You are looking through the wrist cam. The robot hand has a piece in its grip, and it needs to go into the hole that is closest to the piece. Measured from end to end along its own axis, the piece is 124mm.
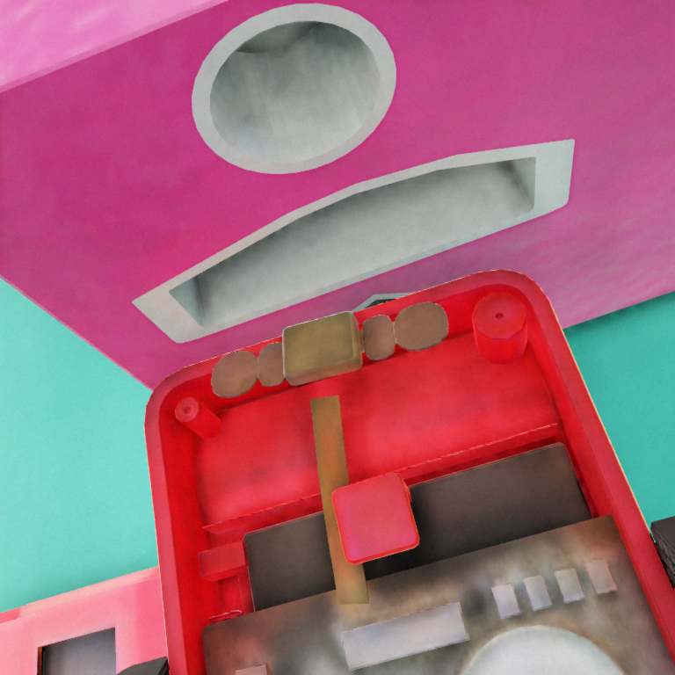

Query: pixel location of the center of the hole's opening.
[352, 239]
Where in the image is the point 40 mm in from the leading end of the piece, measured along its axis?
[402, 597]
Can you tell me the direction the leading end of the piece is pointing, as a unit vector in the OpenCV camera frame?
[-0.22, -0.86, 0.47]
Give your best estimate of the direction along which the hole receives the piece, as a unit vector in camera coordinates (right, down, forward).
[-0.25, -0.84, 0.47]
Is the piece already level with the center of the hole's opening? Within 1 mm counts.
No
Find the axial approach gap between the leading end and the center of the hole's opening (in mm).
15.8 mm
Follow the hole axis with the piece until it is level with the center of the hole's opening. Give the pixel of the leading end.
[311, 252]
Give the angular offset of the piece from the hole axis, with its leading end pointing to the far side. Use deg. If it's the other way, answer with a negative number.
0
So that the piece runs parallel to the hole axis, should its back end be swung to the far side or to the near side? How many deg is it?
0°
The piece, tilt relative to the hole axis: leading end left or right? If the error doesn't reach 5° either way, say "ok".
ok
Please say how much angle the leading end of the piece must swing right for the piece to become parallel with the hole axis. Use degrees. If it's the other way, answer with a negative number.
-2
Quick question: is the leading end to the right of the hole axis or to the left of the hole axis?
Left
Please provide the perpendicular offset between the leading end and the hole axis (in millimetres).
7.2 mm
